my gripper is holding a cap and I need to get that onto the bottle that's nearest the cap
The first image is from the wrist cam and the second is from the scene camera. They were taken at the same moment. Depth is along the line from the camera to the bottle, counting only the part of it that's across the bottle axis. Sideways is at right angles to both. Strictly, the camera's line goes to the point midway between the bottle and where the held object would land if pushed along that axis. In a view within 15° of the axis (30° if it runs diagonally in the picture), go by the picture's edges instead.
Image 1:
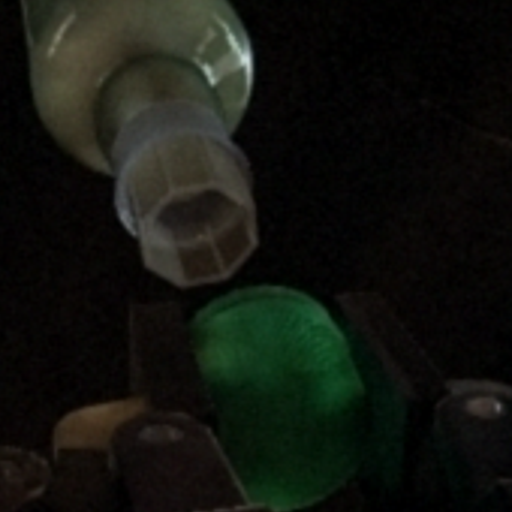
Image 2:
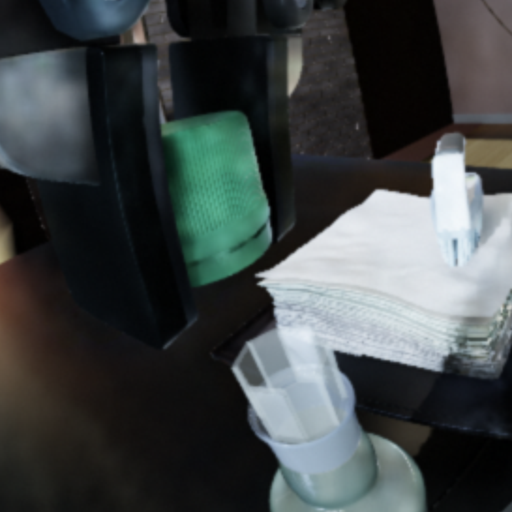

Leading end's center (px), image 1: [256, 357]
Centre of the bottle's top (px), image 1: [199, 235]
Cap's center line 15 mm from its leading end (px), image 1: [276, 419]
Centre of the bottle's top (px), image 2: [280, 357]
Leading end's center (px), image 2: [200, 250]
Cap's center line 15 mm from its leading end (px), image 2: [176, 164]
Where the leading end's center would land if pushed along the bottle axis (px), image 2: [250, 366]
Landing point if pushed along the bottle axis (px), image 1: [220, 259]
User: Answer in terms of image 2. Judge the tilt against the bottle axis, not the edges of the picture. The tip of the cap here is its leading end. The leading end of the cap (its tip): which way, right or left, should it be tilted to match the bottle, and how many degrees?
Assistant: Right, 3.3°
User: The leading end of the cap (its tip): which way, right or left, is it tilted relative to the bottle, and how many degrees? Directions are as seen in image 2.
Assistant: Left, 3.3°
